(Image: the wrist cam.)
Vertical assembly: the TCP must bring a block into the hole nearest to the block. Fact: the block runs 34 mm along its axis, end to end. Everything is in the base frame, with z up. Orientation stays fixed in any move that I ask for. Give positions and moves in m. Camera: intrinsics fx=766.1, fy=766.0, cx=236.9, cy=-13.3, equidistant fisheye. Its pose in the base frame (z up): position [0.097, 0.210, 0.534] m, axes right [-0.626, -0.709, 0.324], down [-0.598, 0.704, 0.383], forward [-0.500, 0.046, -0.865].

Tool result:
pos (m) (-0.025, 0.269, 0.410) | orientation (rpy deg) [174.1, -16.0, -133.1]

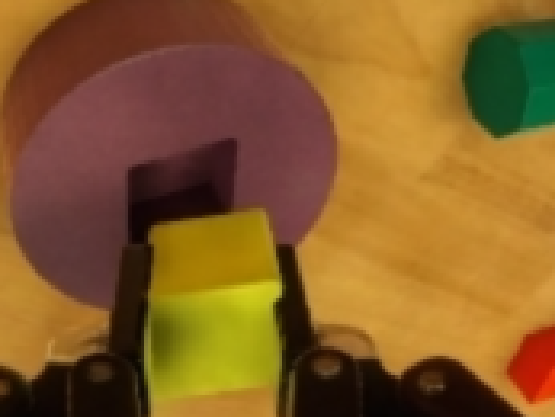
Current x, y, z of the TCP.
(-0.025, 0.269, 0.410)
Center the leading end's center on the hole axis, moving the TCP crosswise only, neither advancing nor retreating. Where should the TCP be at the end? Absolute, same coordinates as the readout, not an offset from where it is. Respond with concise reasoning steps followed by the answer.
Now at (-0.025, 0.269, 0.410)
Move by (0.003, -0.003, 0.000)
x: -0.025 + 0.003 = -0.022
y: 0.269 - 0.003 = 0.266
z: 0.410 + 0.000 = 0.410
So: (-0.022, 0.266, 0.410)
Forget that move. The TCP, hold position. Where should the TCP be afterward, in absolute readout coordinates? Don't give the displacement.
(-0.025, 0.269, 0.410)
